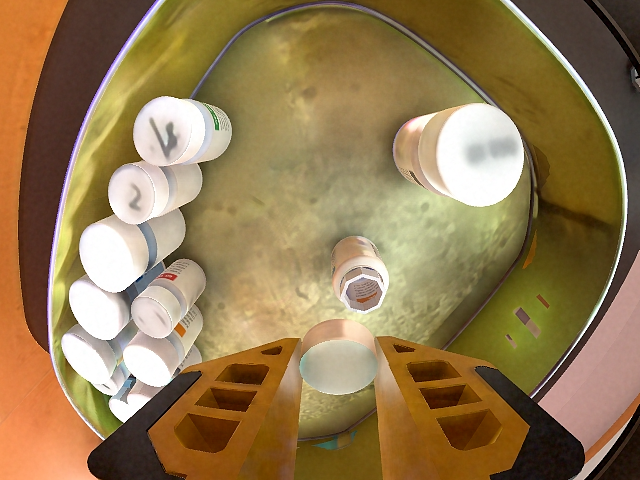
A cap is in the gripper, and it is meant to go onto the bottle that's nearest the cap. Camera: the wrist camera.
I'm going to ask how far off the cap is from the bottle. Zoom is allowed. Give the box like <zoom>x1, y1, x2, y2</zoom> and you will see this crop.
<zoom>240, 220, 420, 400</zoom>
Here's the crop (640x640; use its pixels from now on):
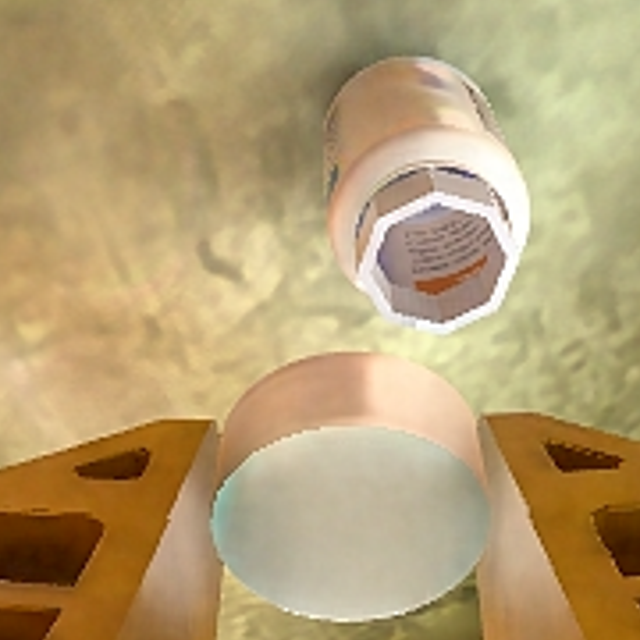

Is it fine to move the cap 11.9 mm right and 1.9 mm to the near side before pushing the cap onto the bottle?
Yes. It's already straight, so go ahead.
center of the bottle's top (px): (440, 266)
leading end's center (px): (350, 452)
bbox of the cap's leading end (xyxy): [221, 348, 479, 542]
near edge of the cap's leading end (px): (330, 349)
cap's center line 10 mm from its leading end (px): (351, 527)
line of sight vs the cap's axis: 40 degrees
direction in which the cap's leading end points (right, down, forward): [0.04, -0.34, 0.94]
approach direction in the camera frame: [0.02, -0.31, 0.95]
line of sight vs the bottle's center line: 29 degrees
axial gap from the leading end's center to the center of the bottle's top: 29.5 mm
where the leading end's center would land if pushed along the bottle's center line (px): (340, 296)
